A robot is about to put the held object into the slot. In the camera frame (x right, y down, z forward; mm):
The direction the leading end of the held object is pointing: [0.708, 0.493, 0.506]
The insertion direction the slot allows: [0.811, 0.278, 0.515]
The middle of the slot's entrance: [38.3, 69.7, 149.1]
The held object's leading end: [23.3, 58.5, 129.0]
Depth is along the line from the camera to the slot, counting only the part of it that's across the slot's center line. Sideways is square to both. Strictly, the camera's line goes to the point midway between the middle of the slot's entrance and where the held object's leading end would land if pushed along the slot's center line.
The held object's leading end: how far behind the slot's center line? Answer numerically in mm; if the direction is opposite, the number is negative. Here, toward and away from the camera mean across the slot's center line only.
-9.8
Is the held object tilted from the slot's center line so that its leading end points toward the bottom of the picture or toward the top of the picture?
down
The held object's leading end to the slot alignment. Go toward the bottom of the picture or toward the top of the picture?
down
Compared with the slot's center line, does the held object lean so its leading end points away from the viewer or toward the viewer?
away
